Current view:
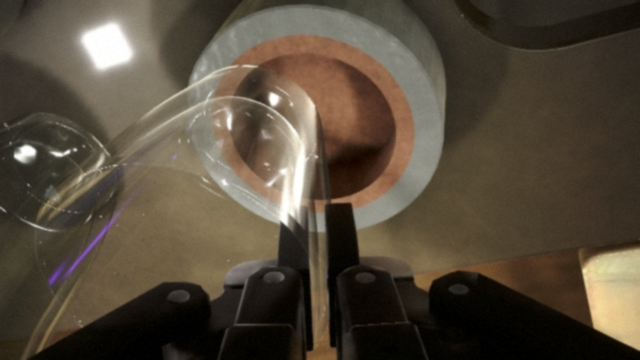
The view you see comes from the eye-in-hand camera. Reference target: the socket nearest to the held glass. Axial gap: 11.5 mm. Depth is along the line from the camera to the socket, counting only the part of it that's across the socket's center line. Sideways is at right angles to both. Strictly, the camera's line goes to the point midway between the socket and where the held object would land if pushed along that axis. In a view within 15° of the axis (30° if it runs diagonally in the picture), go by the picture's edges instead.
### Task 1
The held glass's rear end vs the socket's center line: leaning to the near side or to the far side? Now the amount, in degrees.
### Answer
Far side, 2°
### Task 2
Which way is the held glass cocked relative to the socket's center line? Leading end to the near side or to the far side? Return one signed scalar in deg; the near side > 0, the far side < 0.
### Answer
+2
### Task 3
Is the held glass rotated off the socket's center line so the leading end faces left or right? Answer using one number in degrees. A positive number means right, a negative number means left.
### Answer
-1
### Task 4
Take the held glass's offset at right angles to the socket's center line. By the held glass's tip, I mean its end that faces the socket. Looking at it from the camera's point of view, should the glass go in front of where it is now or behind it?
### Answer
behind
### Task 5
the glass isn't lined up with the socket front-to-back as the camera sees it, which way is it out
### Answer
forward, toward the camera
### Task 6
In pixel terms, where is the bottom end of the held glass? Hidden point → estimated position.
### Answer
[254, 125]
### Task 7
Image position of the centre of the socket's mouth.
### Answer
[311, 131]
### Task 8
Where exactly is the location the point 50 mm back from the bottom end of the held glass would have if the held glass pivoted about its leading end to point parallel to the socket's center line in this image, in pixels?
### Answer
[209, 216]
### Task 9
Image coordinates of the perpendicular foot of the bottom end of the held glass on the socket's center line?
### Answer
[305, 148]
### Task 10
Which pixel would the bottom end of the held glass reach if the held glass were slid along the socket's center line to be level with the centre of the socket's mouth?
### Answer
[262, 109]
